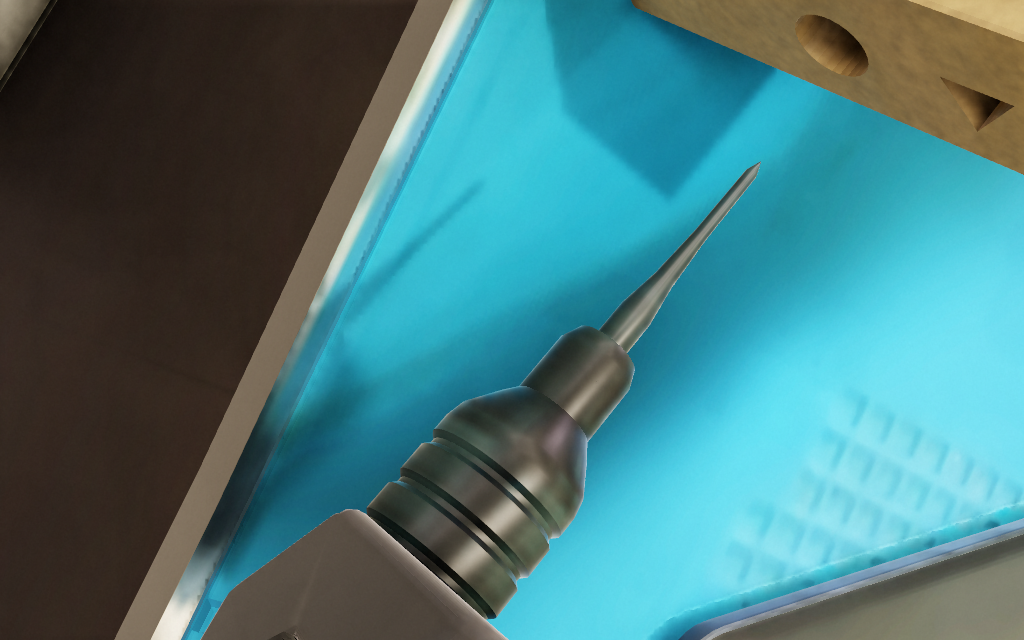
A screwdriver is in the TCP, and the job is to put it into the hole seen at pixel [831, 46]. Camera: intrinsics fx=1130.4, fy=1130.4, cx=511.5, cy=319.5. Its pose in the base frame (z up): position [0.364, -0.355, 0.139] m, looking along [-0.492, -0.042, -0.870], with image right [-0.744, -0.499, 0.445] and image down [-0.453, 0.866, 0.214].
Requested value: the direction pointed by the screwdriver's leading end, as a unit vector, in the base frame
[-0.29, -0.95, -0.15]

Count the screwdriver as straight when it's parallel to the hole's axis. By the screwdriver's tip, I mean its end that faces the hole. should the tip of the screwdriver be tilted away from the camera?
no

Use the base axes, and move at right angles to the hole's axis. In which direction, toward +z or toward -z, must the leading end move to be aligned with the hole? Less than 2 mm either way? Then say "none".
-z

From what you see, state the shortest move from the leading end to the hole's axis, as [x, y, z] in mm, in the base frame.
[-3.3, 0.6, -8.8]

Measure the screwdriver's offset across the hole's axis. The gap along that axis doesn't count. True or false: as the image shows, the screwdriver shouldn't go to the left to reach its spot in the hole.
False

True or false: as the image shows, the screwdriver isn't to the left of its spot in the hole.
True

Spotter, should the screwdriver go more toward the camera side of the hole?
No

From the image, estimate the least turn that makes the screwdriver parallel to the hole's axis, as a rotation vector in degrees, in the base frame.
[-8, 2, 6]

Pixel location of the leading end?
(760, 161)

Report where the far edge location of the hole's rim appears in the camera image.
(818, 62)

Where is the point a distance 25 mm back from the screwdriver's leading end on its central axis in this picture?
(619, 333)

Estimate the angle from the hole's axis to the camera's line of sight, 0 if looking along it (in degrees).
62

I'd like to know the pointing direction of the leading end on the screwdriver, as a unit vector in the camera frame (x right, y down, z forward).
[0.62, -0.72, 0.31]

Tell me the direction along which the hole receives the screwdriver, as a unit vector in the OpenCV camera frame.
[0.63, -0.77, 0.13]

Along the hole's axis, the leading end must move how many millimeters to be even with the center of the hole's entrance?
19.8 mm

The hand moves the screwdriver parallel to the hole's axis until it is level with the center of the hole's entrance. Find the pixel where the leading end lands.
(871, 23)

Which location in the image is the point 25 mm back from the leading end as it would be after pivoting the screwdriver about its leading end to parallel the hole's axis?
(614, 344)
